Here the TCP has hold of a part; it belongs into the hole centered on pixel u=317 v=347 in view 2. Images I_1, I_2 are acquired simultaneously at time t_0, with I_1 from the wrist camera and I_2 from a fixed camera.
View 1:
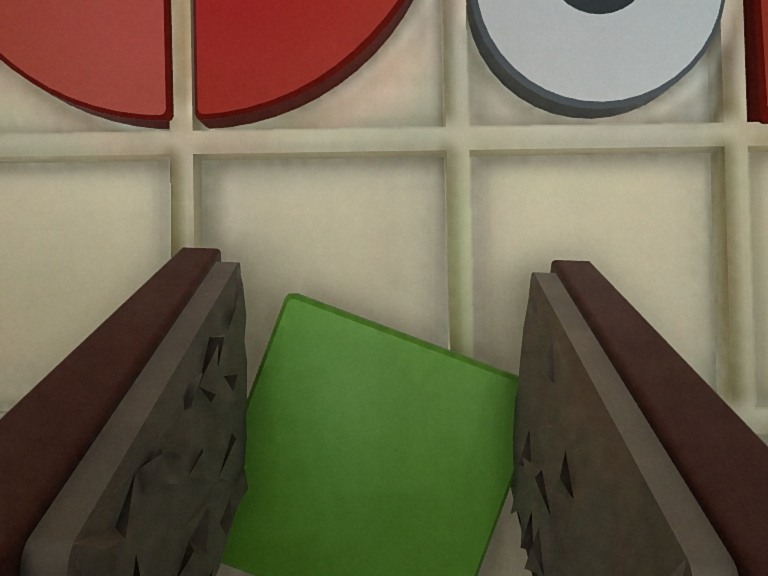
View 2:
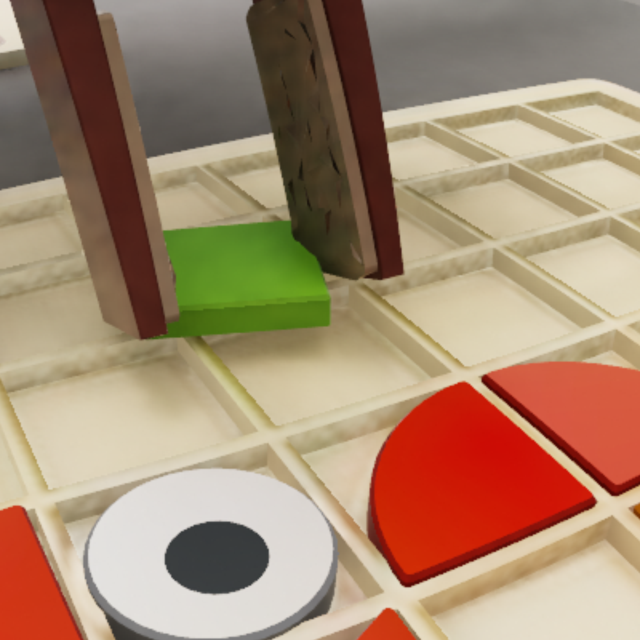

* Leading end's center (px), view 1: [369, 460]
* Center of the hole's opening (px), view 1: [321, 282]
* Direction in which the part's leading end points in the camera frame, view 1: [0.00, 0.01, 1.00]
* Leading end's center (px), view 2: [231, 288]
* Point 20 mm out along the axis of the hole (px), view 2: [318, 209]
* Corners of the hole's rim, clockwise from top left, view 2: [190, 325], [349, 284], [453, 372], [275, 427]
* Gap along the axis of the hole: 1.7 mm
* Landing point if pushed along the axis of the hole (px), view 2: [231, 298]
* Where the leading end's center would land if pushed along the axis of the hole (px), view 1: [370, 456]
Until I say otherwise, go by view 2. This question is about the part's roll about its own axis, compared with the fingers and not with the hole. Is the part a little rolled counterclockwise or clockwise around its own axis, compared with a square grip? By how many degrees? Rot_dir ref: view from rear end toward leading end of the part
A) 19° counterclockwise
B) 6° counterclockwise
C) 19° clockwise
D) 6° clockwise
C
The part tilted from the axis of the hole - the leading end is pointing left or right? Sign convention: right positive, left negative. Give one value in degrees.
1
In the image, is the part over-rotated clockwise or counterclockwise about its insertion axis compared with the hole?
clockwise
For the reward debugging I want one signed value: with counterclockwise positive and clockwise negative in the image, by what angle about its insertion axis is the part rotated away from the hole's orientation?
-21°
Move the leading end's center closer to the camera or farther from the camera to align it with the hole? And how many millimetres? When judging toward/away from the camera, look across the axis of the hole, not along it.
Closer, 13.8 mm
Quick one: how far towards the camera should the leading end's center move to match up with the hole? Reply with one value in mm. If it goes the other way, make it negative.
13.8
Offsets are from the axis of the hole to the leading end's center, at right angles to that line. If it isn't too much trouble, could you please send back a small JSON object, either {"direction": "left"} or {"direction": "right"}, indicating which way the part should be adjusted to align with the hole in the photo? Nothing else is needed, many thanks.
{"direction": "right"}
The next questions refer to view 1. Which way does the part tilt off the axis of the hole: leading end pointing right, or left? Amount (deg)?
Left, 1°
